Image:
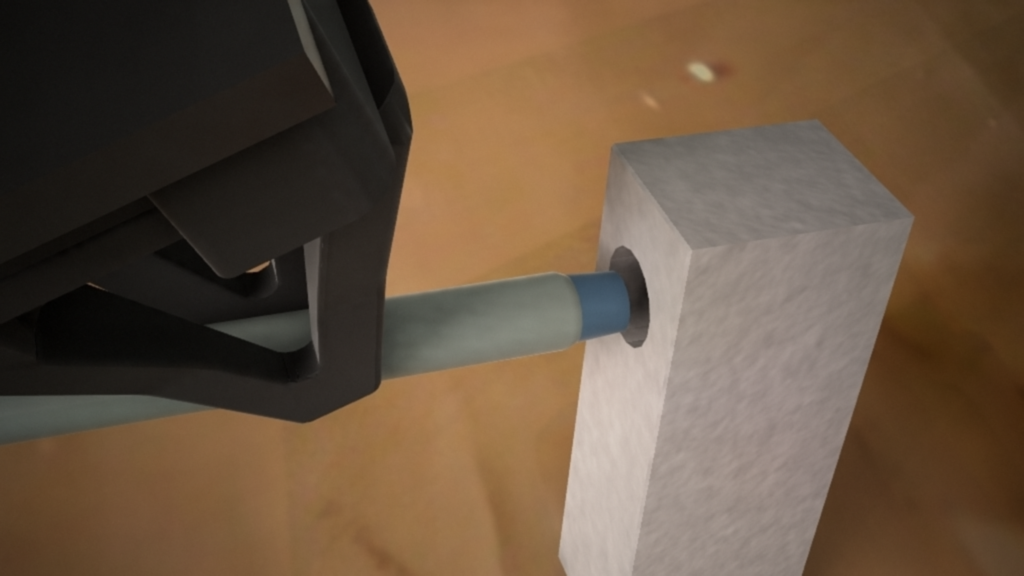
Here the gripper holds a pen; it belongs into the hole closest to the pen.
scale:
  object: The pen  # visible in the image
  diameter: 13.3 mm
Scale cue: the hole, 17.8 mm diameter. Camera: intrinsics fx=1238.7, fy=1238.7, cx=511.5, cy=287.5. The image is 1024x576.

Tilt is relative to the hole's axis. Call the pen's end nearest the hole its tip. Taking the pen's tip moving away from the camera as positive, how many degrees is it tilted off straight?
1.9°
